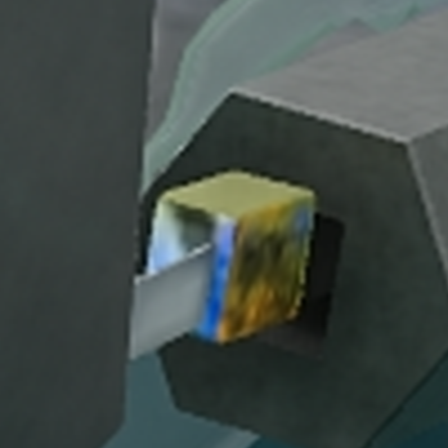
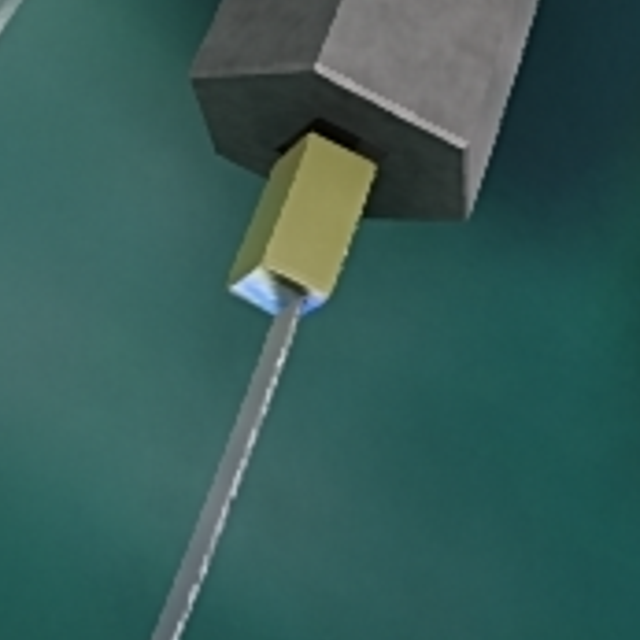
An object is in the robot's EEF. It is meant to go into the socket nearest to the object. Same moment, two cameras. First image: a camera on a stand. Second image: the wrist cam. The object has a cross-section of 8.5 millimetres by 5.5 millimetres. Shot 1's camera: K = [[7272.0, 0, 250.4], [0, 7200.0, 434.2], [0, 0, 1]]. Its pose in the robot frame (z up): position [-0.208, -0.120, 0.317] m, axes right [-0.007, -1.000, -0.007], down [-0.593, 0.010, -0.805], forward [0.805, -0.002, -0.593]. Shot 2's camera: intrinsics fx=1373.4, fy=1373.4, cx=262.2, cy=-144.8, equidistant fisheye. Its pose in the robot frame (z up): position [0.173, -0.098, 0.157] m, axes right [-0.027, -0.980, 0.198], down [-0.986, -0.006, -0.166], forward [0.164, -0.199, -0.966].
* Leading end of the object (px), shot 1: [270, 243]
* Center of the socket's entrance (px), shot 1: [289, 277]
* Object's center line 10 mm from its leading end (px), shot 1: [198, 267]
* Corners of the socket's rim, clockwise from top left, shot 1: [257, 195], [345, 221], [320, 360], [233, 333]
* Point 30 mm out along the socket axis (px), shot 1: [63, 371]
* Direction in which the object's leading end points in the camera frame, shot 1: [0.44, -0.17, 0.88]
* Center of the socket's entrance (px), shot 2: [330, 152]
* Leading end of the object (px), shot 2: [325, 162]
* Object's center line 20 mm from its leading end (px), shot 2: [232, 403]
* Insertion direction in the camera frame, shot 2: [0.36, -0.75, 0.56]
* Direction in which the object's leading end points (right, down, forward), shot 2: [0.34, -0.73, 0.60]
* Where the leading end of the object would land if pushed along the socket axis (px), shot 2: [335, 139]
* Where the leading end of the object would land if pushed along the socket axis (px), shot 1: [285, 237]

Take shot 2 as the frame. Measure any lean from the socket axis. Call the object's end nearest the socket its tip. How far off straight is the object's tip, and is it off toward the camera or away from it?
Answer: 2.1°, away from the camera

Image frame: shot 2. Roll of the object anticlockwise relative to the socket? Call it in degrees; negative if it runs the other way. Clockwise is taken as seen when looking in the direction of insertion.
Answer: 2.0

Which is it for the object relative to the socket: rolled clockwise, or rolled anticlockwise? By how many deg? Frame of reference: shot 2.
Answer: 2.0° anticlockwise

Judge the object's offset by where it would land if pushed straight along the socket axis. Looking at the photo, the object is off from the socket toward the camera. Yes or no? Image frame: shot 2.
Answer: Yes

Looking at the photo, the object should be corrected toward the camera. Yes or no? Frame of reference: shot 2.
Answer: No

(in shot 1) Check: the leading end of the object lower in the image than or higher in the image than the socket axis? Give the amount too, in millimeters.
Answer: 2.5 mm higher
